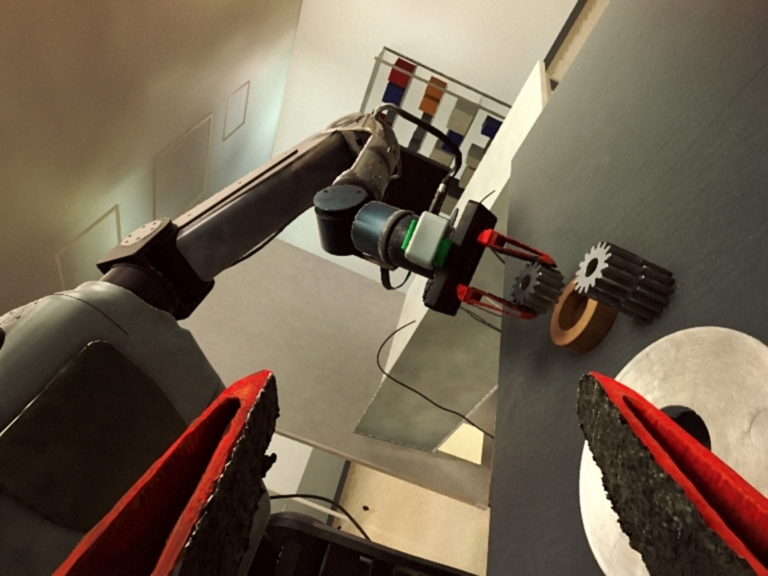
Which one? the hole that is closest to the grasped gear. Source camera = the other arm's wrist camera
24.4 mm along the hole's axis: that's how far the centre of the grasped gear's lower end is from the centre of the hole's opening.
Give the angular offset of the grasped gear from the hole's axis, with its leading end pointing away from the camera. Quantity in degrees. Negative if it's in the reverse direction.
9

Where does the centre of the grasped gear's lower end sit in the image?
(548, 293)

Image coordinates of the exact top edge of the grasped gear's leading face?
(559, 271)

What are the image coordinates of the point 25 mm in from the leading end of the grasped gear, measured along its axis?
(525, 282)

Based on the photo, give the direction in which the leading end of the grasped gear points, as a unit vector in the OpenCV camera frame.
[0.91, 0.37, 0.21]

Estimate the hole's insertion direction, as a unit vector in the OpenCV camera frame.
[0.92, 0.40, 0.07]

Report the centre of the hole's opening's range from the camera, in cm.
44.8 cm

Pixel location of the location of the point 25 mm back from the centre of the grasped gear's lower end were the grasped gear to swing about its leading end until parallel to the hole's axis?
(523, 281)

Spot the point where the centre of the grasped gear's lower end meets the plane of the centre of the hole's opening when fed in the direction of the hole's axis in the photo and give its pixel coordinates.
(573, 303)
